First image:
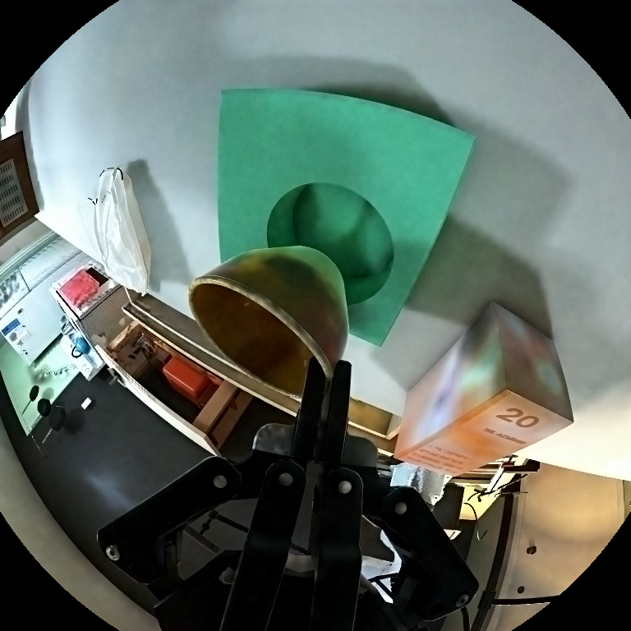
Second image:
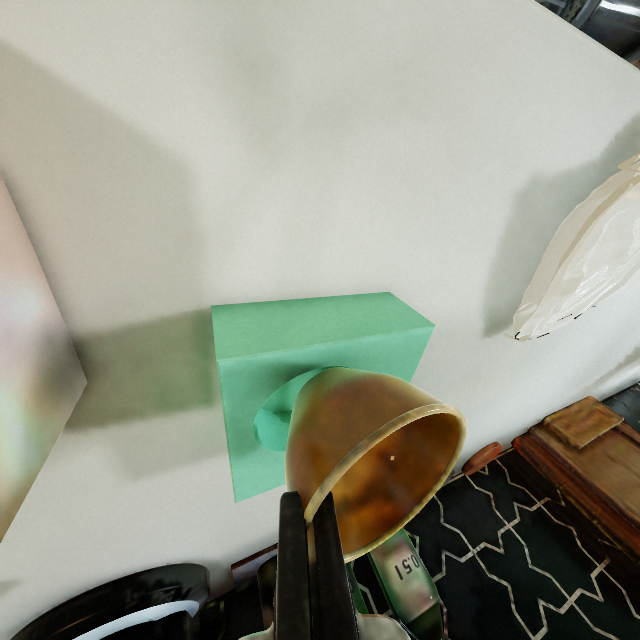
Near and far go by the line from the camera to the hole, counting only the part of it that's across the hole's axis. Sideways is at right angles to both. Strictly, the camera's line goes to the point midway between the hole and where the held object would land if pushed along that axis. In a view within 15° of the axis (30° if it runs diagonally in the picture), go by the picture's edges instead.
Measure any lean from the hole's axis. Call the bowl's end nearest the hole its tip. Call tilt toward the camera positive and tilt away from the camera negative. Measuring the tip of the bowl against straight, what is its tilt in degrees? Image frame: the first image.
+9°
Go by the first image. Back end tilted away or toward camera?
away
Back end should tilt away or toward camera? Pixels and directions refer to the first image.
toward
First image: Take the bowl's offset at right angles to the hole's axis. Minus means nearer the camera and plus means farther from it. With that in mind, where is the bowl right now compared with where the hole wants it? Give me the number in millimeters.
+15 mm
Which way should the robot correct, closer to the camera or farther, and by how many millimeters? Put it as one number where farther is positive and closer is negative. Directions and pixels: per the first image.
-15 mm
